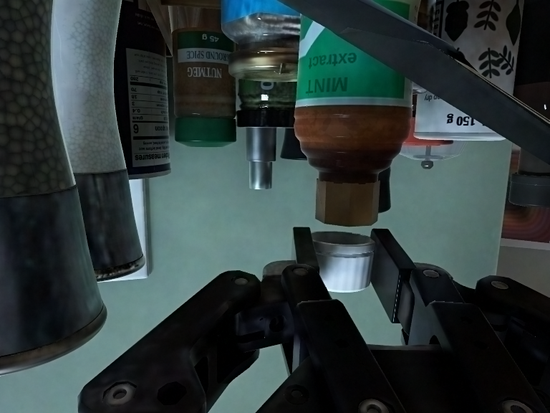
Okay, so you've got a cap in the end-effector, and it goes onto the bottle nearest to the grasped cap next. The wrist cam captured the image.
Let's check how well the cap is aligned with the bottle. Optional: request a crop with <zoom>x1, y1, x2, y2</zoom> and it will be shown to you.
<zoom>280, 180, 400, 300</zoom>
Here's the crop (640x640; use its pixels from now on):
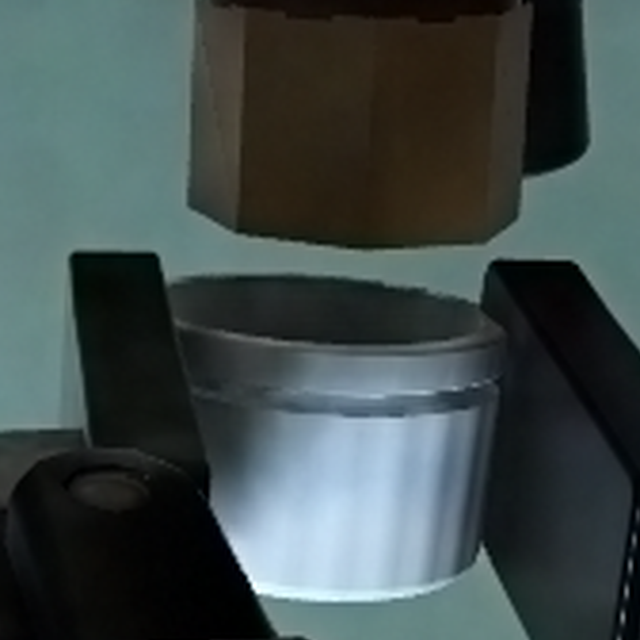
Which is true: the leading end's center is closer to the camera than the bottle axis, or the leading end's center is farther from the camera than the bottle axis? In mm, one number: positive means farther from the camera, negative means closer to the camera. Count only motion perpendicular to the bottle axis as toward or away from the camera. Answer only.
+4.1
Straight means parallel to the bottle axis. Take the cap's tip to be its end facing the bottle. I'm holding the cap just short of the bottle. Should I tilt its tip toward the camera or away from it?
Toward the camera.
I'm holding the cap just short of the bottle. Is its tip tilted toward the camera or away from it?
Away from the camera.
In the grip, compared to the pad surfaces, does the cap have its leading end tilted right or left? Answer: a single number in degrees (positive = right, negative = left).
0
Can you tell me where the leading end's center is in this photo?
[315, 308]
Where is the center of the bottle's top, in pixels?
[351, 212]
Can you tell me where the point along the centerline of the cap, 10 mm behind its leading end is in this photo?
[308, 432]
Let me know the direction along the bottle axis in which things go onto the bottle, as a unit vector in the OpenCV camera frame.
[0.01, -0.98, -0.18]
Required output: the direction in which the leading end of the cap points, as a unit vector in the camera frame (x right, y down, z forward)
[0.04, -0.99, -0.13]
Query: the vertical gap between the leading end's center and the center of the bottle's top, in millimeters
8.7
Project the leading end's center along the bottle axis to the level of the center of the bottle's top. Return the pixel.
[320, 199]
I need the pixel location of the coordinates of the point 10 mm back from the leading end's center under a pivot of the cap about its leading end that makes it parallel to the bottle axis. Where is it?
[309, 430]
